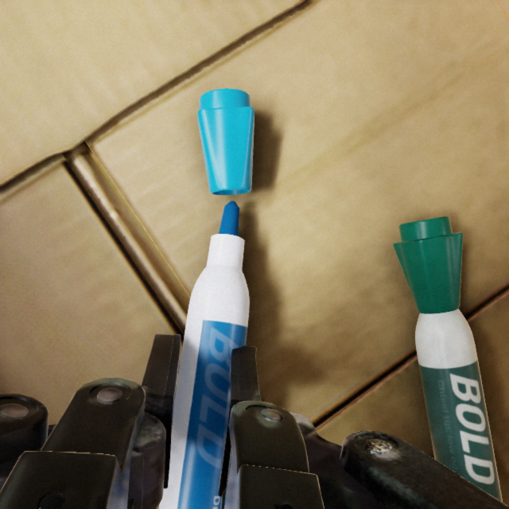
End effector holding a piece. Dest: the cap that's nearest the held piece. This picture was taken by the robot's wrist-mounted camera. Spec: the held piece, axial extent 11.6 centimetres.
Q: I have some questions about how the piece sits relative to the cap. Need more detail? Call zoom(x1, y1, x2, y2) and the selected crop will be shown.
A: zoom(180, 170, 310, 300)
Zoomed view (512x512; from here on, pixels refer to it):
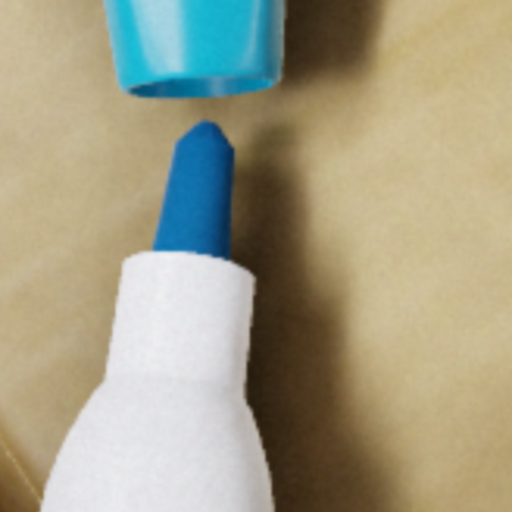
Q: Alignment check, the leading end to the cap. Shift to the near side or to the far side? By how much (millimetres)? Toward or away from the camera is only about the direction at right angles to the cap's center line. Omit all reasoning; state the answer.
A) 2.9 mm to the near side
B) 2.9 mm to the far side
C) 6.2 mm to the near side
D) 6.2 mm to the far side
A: A
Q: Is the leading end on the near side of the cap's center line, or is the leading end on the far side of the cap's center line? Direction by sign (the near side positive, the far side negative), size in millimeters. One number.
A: -2.9
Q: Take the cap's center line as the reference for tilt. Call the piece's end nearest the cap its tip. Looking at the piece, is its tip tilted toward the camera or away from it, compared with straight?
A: away
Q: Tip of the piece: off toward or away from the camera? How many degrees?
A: Away, 15°
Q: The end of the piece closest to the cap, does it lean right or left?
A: It leans right.
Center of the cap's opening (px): (200, 87)
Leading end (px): (207, 124)
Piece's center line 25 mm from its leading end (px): (167, 440)
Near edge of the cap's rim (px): (199, 77)
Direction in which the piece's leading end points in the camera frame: [0.11, -0.96, 0.26]
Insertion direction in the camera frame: [-0.06, -1.00, 0.00]
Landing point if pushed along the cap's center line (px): (205, 92)
